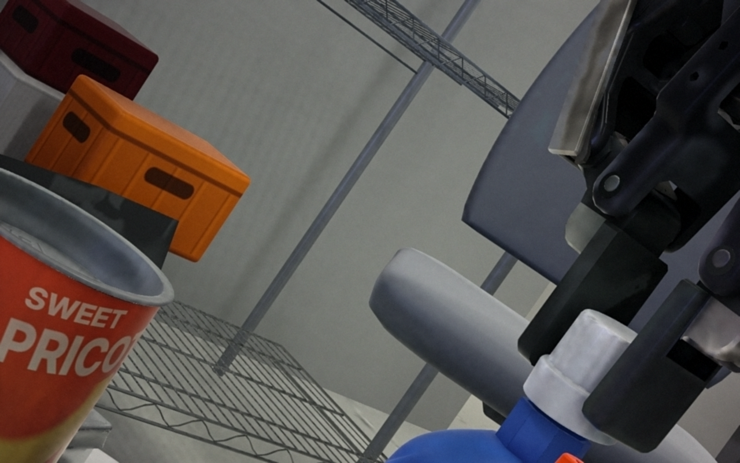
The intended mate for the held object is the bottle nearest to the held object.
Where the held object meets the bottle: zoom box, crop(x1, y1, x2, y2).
crop(470, 243, 690, 463)
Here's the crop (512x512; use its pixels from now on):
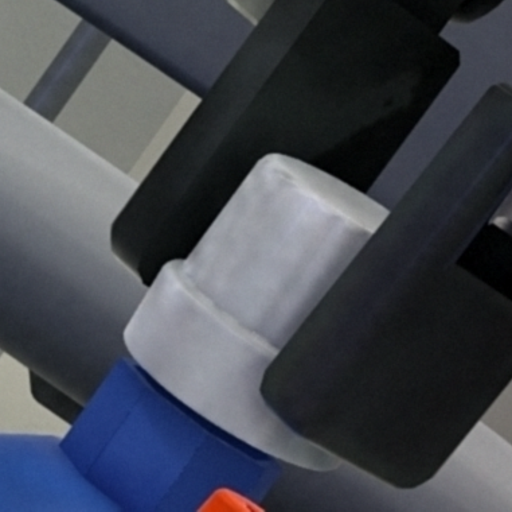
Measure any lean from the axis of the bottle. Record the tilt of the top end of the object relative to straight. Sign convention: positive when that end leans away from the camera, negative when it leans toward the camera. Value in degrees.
-6.9°
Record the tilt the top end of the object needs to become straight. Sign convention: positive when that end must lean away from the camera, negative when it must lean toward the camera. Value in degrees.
6.9°
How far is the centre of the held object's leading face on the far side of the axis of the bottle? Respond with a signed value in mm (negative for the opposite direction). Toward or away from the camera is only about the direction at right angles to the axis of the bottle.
-3
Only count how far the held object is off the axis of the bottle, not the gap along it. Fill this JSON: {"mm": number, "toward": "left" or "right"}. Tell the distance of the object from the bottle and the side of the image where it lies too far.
{"mm": 1, "toward": "right"}
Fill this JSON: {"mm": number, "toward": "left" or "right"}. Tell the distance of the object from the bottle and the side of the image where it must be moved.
{"mm": 1, "toward": "left"}
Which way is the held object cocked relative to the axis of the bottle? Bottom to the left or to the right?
Right
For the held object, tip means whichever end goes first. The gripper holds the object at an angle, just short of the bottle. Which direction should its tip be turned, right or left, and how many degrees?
Left, 3.4 degrees
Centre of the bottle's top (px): [202, 411]
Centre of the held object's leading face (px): [228, 400]
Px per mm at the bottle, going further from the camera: 1.3
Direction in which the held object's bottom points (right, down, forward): [-0.48, 0.86, 0.19]
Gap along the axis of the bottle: 3 mm
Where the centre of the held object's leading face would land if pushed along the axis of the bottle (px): [212, 423]
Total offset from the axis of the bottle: 3 mm
